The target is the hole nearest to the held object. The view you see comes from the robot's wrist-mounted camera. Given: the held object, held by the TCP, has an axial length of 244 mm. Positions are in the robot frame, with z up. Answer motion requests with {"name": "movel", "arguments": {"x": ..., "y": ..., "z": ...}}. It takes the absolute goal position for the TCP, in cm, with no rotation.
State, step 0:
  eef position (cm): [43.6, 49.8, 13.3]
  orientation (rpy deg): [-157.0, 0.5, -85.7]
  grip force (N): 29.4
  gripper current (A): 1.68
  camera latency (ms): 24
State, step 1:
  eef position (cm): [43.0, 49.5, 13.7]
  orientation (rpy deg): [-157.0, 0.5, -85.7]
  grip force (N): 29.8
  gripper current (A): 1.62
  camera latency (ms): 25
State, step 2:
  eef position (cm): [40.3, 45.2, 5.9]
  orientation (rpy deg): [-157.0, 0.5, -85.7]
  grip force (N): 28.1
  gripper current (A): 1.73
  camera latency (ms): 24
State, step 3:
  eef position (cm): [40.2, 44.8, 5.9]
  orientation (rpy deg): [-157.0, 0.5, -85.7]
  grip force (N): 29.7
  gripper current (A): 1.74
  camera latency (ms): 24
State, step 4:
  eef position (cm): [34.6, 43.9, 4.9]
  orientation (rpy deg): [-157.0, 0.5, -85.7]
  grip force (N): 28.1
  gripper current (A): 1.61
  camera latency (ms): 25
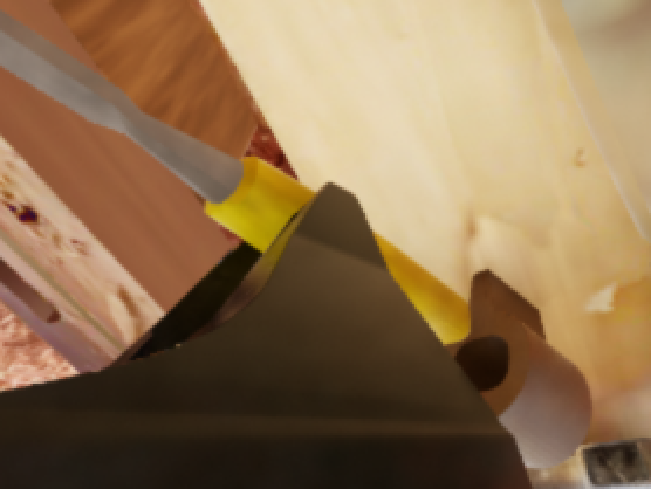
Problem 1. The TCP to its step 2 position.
{"name": "movel", "arguments": {"x": 40.3, "y": 45.2, "z": 5.9}}
